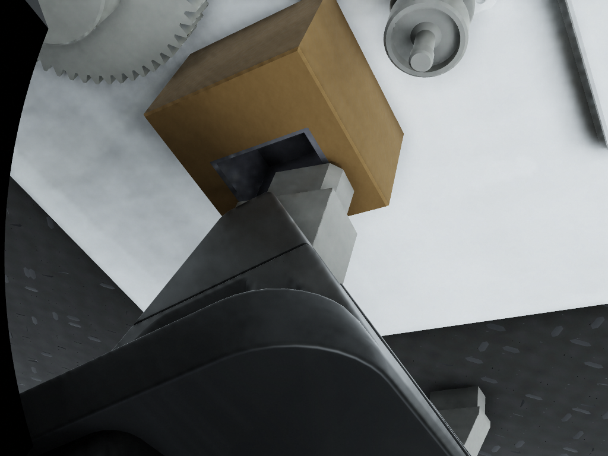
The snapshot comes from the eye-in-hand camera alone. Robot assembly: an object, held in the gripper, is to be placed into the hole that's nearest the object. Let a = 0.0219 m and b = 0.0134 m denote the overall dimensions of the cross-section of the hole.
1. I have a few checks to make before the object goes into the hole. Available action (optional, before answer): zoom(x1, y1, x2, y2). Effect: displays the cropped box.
zoom(190, 20, 510, 340)
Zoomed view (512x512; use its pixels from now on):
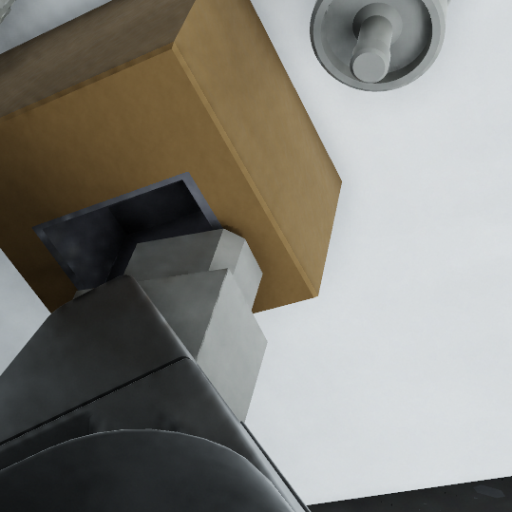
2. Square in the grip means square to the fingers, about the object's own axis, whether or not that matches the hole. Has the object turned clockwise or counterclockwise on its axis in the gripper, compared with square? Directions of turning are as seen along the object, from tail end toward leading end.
clockwise
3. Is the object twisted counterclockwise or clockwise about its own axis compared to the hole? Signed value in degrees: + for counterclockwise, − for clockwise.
-5.7
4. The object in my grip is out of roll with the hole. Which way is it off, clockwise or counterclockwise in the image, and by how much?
Clockwise, by 5.7°.
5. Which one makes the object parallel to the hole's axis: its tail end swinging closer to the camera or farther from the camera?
closer
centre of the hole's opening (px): [136, 245]
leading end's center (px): [192, 259]
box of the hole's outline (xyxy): [41, 179, 233, 302]
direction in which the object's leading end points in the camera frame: [0.27, -0.72, 0.64]
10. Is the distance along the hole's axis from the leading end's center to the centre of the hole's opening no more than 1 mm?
yes
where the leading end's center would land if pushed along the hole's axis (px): [194, 255]
